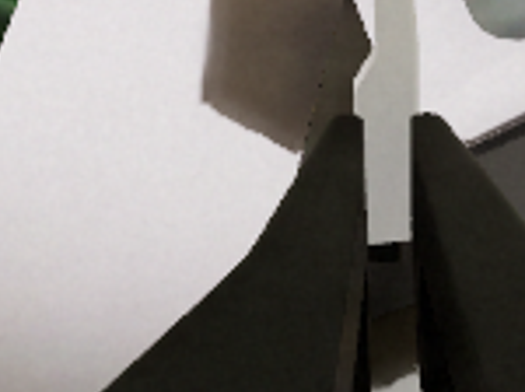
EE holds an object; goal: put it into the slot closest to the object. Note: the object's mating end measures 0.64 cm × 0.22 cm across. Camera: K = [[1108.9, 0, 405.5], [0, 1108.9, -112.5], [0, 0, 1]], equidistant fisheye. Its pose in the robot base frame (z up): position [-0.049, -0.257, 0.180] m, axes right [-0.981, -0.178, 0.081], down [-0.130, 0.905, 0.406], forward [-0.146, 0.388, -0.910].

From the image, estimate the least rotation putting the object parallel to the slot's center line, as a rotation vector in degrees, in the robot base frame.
[3, 0, -12]
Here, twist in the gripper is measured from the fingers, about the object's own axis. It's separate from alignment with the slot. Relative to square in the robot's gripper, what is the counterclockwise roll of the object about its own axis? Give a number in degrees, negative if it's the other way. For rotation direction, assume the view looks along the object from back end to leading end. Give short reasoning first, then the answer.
Across its leading end, its midline runs from (361, 242) to (418, 236)
Square in the fingers, that would run from (360, 240) to (418, 238)
So it's rolled about 5° counterclockwise
Answer: 5
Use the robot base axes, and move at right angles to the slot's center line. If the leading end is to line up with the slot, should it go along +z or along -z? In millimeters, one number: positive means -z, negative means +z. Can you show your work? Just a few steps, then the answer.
Move right ≈ -2.0 mm, along [-0.98, 0.00, 0.21]
Move farther from the camera ≈ 0.3 mm, along [-0.21, 0.00, -0.98]
z: -2.0 × 0.21 + 0.3 × -0.98 = -0.7 mm
Answer: 0.7
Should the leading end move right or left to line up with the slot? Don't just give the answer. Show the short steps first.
Leading end at (389, 239), slot at (368, 250)
Gap along the axis ≈ 2.6 mm
Pushed straight in, it lands at (385, 256)
Its miss has a component of 18.4 px right
Scale that way ≈ 9.15 px/mm
Offset = 18.4 / 9.15 = 2.0 mm
Answer: left
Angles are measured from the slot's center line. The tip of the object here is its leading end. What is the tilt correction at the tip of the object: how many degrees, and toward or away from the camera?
5° toward the camera
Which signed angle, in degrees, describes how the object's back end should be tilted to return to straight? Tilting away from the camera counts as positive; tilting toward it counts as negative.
+5°
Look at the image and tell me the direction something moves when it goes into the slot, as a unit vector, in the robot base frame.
[0.00, 1.00, 0.00]
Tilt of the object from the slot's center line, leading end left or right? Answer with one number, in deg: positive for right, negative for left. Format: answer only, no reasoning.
11
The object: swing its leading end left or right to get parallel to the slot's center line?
left
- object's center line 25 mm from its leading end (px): (382, 52)
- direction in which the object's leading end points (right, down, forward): [0.02, 0.89, 0.45]
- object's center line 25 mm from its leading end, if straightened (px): (433, 46)
